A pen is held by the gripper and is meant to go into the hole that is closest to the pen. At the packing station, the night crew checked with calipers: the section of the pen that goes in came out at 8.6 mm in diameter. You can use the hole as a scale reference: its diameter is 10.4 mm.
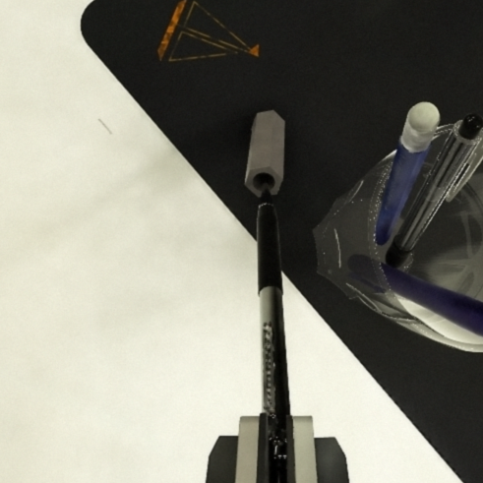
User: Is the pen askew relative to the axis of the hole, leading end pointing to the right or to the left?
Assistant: left

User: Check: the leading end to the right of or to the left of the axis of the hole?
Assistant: right

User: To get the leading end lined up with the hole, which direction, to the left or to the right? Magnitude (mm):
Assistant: left, 0.9 mm

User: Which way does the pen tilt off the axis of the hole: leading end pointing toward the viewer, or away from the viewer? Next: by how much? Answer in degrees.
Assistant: away, 1 degree

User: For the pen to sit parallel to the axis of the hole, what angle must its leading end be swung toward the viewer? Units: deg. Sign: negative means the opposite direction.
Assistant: 1

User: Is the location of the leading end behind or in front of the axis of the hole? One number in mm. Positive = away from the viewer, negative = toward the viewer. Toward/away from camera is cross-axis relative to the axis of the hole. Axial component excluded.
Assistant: -2.1

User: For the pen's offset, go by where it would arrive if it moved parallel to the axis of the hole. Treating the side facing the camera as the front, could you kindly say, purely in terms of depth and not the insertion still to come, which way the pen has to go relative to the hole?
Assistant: Toward the back
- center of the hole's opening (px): (263, 182)
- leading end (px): (265, 184)
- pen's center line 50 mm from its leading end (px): (269, 258)
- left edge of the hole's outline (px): (252, 181)
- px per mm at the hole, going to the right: 2.2
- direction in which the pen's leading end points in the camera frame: [-0.03, -0.56, 0.83]
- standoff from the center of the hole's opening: 4.8 mm
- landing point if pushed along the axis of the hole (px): (266, 178)
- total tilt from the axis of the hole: 4 degrees
